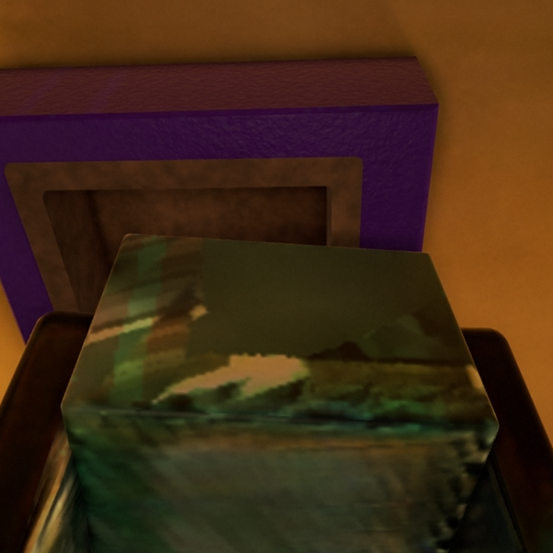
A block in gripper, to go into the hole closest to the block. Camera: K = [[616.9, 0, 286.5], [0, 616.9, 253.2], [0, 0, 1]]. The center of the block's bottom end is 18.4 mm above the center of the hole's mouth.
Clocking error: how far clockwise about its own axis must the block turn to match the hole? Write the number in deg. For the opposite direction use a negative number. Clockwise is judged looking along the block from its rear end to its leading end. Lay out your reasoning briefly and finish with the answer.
Across its leading end, its midline runs from [135, 350] to [402, 363]
Matched to the hole, that would run from [136, 361] to [404, 352]
So it's rolled about 6° clockwise
=> -6

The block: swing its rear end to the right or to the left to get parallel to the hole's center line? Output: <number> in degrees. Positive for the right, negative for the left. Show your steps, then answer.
Leading end at [270, 357]
20 mm back along its center line: [268, 480]
If it were straight, that would be at [264, 483]
The difference has a component of 3.4 px to the right
At about 8.71 px/mm, that's 3.4 / 8.71 = 0.4 mm
Its rear end leans asin(0.4 / 20) = 1° that way, so its leading end points to the left
=> -1

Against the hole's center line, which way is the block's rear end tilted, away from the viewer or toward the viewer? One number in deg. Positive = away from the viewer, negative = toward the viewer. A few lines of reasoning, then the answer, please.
Leading end at [270, 357]
20 mm back along its center line: [268, 480]
If it were straight, that would be at [264, 483]
The difference has a component of 2.7 px toward the viewer
At about 5.21 px/mm, that's 2.7 / 5.21 = 0.5 mm
Its rear end leans asin(0.5 / 20) = 1° that way, so its leading end points away from the viewer
=> -1

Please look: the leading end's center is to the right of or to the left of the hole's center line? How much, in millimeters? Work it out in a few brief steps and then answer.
Leading end at [270, 357], hole at [202, 305]
Gap along the axis ≈ 18.4 mm
Pushed straight in, it lands at [273, 276]
Its miss has a component of 67.2 px to the right
Scale that way ≈ 5.96 px/mm
Offset = 67.2 / 5.96 = 11.3 mm
=> 11.3 mm right

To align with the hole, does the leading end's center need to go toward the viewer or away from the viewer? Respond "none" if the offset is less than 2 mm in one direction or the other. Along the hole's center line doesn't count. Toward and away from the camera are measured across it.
away

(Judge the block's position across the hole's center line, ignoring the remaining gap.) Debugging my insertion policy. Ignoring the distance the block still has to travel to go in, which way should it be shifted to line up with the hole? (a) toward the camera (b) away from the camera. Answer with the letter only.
b

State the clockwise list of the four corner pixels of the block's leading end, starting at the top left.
[124, 229], [431, 246], [379, 452], [143, 443]

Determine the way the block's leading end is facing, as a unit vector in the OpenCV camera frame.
[-0.01, -0.57, 0.82]
